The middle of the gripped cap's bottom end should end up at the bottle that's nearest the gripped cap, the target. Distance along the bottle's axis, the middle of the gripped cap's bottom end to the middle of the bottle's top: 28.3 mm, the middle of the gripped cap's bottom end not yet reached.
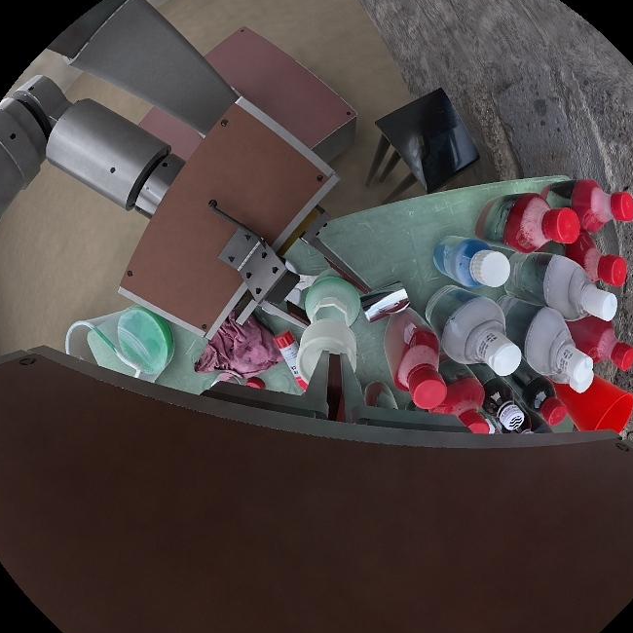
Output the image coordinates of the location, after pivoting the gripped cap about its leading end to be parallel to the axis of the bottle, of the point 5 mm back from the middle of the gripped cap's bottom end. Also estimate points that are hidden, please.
(328, 347)
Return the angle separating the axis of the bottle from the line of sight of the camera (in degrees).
18
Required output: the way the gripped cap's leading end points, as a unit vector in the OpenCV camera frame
[0.04, -0.35, 0.94]
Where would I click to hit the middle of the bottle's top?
(329, 321)
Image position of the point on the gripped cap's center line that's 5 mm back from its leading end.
(328, 347)
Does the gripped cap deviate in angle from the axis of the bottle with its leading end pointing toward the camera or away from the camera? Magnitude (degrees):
1° toward
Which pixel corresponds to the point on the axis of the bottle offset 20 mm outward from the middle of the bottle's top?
(327, 332)
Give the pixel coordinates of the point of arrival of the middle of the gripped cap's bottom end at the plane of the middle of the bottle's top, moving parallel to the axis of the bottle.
(331, 328)
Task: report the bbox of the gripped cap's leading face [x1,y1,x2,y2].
[301, 317, 356, 368]
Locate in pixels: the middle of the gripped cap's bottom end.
(328, 344)
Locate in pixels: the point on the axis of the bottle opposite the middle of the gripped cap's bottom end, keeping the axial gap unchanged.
(326, 337)
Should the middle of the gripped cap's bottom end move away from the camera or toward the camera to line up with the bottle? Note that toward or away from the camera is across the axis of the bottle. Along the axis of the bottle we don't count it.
toward
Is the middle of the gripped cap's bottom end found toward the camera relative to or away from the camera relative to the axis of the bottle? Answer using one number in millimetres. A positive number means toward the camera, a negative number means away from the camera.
-3.9
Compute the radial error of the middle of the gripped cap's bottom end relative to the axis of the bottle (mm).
4.4
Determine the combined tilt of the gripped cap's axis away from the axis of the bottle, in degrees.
1
